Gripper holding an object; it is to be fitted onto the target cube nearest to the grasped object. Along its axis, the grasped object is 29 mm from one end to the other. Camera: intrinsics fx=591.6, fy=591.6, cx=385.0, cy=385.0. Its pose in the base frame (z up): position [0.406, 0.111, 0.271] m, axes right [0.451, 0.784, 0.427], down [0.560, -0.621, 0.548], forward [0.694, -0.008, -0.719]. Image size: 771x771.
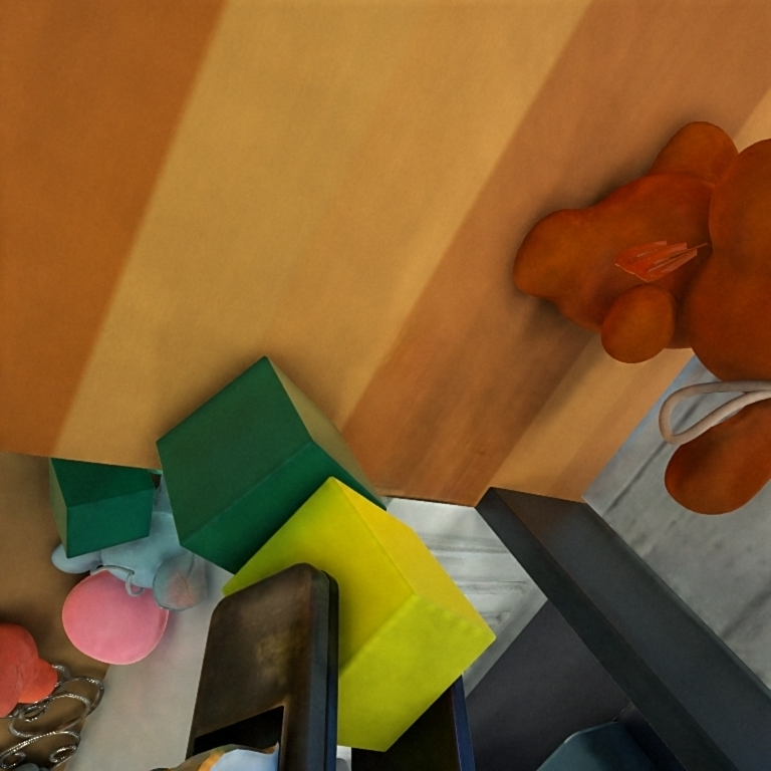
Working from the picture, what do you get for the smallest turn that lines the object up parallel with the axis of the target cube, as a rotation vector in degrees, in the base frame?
[5, 1, 0]

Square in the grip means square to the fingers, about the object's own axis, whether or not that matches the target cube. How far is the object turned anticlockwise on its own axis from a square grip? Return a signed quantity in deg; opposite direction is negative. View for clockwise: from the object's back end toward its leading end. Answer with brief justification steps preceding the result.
Across its leading end, its midline runs from x=273, y=608 to x=374, y=503
Square in the fingers, that would run from x=270, y=607 to x=376, y=504
So it's rolled about 3° anticlockwise
So: 3

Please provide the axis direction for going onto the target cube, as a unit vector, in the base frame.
[0.00, 0.00, -1.00]

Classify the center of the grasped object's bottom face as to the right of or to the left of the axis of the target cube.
Right

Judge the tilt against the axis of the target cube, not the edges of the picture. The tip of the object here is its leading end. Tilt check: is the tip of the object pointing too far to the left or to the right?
left

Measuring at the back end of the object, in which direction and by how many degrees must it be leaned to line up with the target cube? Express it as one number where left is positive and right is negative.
+4°

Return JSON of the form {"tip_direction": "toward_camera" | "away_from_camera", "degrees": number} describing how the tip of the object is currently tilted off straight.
{"tip_direction": "away_from_camera", "degrees": 3}

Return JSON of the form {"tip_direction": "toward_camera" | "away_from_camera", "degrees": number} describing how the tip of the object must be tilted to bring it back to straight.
{"tip_direction": "toward_camera", "degrees": 3}

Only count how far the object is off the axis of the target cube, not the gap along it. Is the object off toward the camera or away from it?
away

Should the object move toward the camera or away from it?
toward

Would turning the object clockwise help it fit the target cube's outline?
Yes.
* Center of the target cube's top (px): x=293, y=527
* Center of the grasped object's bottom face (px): x=323, y=555
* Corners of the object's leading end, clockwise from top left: x=330, y=473, x=412, y=527, x=318, y=624, x=219, y=588
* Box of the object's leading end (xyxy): [219, 473, 412, 624]
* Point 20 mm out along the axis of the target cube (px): x=331, y=616
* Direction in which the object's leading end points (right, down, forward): [-0.48, -0.48, 0.73]
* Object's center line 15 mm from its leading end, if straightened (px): x=353, y=619
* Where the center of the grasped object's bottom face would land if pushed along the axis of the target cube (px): x=320, y=548
